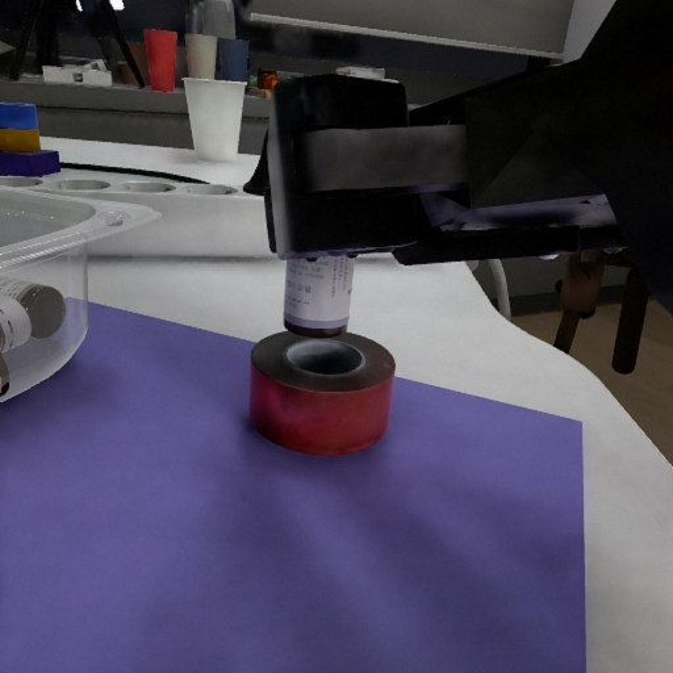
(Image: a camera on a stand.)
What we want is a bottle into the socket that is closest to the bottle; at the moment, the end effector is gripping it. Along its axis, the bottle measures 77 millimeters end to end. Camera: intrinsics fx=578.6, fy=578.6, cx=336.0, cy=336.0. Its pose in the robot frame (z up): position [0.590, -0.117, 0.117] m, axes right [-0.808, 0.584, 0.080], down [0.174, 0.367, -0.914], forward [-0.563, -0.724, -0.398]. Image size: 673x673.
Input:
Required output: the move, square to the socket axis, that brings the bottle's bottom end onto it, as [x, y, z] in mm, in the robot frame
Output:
[-0.2, 7.1, 0.0]
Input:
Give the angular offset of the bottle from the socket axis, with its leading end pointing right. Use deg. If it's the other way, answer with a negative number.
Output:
0
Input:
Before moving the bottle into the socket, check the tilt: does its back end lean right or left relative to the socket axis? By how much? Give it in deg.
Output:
0°
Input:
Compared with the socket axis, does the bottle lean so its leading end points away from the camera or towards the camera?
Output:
towards
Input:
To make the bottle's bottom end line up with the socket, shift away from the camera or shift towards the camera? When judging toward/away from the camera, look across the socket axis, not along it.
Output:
towards
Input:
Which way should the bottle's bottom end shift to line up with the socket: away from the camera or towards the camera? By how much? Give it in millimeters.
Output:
towards, 5.6 mm
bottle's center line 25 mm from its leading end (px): (320, 260)
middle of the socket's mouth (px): (325, 356)
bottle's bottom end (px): (315, 328)
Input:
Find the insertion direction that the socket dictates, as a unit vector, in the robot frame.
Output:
[0.00, 0.00, -1.00]
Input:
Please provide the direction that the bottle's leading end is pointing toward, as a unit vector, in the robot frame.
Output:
[0.04, 0.05, -1.00]
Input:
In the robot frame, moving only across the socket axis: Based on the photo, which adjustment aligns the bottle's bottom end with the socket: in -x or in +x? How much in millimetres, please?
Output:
-x, 0.2 mm
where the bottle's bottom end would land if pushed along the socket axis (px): (313, 348)
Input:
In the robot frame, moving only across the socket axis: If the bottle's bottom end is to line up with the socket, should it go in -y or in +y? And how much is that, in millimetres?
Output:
+y, 7.1 mm
